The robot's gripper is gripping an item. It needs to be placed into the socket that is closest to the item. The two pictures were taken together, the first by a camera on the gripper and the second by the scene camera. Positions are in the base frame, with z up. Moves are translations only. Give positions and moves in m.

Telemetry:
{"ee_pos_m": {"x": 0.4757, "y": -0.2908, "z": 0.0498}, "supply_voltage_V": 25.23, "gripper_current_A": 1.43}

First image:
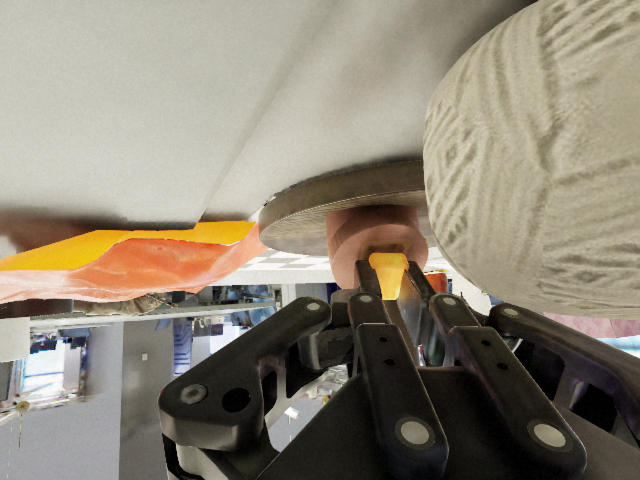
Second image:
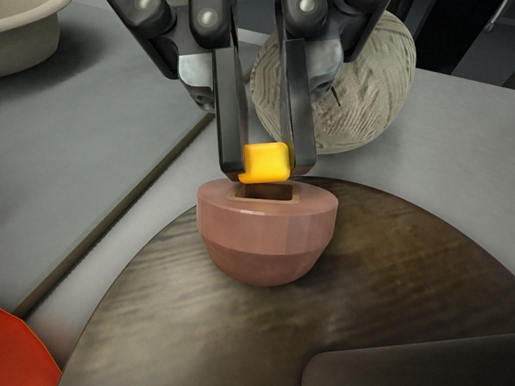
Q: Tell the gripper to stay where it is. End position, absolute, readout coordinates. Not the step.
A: {"x": 0.4757, "y": -0.2908, "z": 0.0498}
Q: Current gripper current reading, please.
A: 1.43 A
